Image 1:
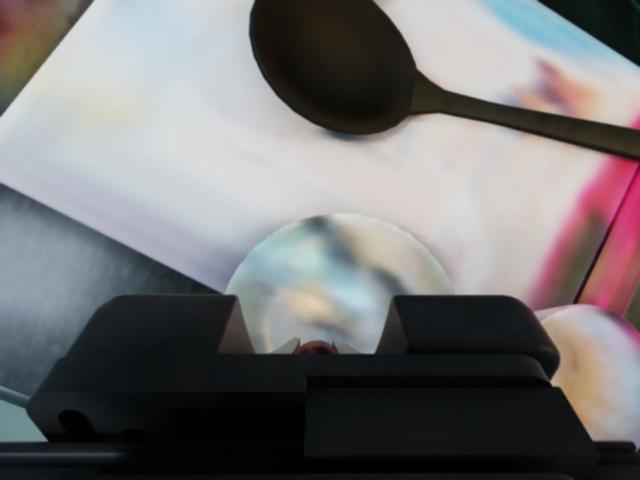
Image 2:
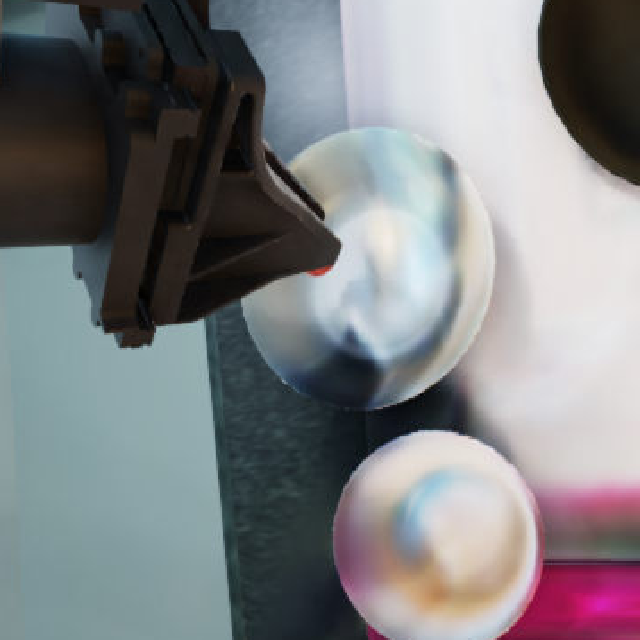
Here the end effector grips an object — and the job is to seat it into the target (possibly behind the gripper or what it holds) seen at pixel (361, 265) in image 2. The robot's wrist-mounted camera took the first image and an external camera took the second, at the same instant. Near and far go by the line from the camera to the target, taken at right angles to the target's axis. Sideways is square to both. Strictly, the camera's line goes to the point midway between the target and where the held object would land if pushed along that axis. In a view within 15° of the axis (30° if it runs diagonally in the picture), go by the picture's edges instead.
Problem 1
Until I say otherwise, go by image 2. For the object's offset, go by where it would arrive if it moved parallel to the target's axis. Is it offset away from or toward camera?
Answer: Away
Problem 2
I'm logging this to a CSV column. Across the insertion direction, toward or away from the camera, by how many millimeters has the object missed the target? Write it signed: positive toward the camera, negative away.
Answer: -18.7
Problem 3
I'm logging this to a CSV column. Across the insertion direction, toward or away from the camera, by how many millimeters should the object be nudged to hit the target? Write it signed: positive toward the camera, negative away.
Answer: 18.7
